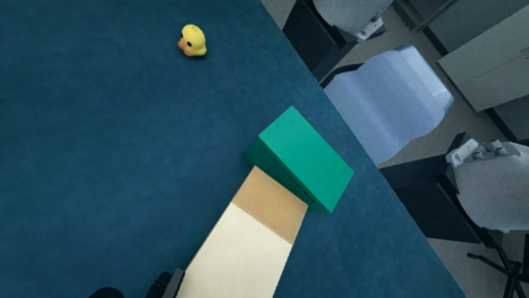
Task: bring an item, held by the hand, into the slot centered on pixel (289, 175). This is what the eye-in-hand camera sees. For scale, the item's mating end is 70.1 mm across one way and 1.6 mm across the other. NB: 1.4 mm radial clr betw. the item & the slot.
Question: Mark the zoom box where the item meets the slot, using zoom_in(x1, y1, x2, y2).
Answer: zoom_in(160, 58, 400, 298)
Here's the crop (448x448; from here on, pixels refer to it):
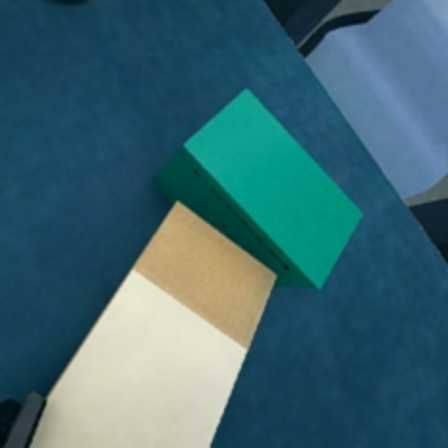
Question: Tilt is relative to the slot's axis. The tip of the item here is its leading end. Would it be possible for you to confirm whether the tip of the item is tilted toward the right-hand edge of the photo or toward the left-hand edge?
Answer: It is tilted toward the left-hand edge.
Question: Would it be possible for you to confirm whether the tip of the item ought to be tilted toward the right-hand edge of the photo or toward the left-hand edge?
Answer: It ought to be tilted toward the right-hand edge.
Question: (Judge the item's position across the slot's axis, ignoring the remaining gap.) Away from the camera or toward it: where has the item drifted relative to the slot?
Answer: Away from it
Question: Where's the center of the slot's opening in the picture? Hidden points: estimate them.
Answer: [241, 220]
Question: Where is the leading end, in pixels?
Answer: [228, 238]
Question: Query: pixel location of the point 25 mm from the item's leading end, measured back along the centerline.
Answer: [206, 278]
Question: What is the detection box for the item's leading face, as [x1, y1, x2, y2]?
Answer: [177, 199, 277, 275]
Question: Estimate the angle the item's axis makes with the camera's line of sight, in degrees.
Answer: 66
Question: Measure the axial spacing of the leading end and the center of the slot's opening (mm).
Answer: 7.7
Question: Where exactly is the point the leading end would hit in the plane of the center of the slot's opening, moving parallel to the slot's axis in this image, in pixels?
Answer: [236, 228]
